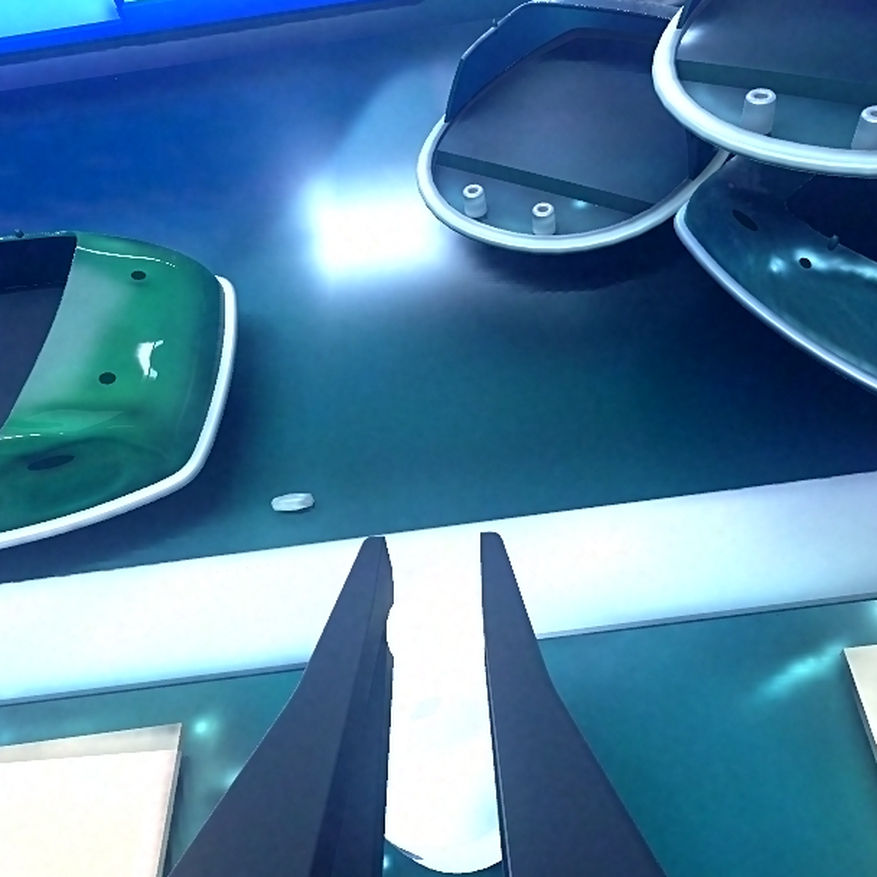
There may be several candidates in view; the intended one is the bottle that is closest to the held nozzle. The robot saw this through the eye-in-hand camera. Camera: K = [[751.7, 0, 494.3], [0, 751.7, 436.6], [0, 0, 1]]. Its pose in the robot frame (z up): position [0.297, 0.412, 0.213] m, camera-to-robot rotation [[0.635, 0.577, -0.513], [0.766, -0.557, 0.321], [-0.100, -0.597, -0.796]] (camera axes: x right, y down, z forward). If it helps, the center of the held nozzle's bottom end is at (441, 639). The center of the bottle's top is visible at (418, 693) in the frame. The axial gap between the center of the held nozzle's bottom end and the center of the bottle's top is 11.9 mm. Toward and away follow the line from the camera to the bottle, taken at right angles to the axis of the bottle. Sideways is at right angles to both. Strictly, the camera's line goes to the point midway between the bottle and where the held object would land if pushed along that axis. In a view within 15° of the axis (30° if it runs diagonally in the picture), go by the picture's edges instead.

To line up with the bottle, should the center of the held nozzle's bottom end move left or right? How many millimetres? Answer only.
8 mm left
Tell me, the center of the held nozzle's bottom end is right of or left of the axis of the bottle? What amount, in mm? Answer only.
8 mm right
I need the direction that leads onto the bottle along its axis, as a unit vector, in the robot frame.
[0.00, 0.00, -1.00]
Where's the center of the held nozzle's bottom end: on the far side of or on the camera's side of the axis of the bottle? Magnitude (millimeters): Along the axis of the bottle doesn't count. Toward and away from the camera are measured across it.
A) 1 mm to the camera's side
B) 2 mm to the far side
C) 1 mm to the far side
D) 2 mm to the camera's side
B
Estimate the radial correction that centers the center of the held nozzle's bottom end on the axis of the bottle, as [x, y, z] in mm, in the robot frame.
[0.7, -8.5, 0.0]
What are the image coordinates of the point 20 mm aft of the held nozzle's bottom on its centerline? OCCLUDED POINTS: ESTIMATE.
(432, 624)
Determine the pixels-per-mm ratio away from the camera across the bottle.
5.0
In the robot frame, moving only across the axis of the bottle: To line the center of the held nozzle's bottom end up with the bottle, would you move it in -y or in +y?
-y
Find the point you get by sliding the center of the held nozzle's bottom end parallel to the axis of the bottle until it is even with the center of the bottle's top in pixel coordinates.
(450, 662)
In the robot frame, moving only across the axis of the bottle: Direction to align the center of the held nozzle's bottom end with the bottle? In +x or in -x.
+x
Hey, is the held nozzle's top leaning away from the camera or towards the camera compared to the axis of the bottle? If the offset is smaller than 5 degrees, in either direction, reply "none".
towards
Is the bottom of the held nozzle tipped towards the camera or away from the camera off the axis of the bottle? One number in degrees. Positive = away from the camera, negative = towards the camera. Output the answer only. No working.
16.2
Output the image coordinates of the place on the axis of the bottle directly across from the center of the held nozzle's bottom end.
(406, 672)
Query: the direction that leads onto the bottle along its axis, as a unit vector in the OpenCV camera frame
[0.10, 0.60, 0.80]
